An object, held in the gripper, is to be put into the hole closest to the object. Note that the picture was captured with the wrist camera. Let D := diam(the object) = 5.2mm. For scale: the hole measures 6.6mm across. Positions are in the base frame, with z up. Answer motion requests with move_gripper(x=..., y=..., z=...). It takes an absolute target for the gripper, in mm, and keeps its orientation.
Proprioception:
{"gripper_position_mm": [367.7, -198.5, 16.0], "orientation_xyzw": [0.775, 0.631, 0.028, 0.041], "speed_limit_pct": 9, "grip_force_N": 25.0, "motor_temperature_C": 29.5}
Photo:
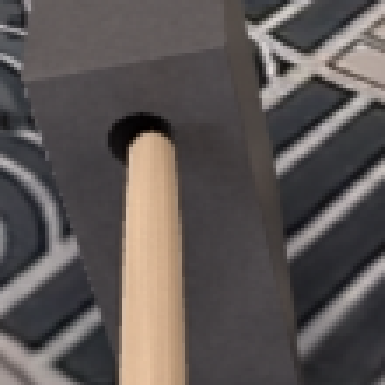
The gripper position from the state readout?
[367.7, -198.5, 16.0]
